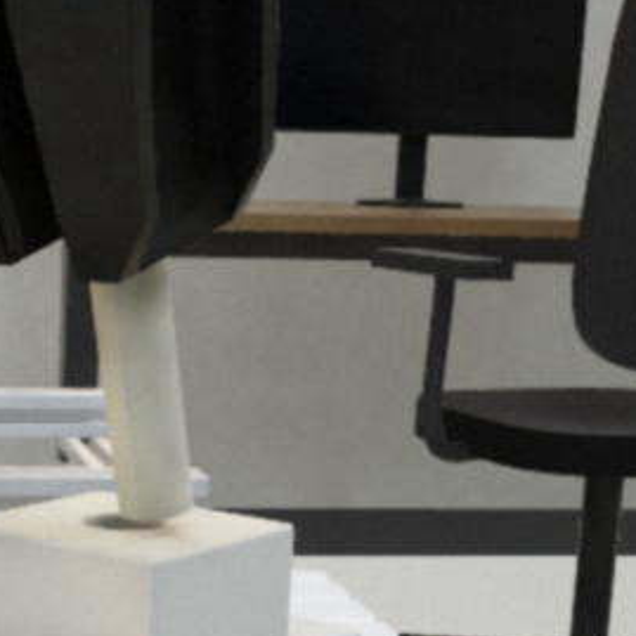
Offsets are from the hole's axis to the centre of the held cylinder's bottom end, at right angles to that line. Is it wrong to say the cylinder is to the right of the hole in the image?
No
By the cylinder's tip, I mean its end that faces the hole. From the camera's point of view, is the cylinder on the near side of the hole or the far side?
The near side.
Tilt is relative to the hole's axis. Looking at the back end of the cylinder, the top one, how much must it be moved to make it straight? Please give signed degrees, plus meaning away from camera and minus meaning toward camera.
+9°
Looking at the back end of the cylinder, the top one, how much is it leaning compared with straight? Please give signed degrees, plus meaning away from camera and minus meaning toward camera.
-9°
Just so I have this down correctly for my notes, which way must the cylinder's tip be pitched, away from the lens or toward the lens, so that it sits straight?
Toward
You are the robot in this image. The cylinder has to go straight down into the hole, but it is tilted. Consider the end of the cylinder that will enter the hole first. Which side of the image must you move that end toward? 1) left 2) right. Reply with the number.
1
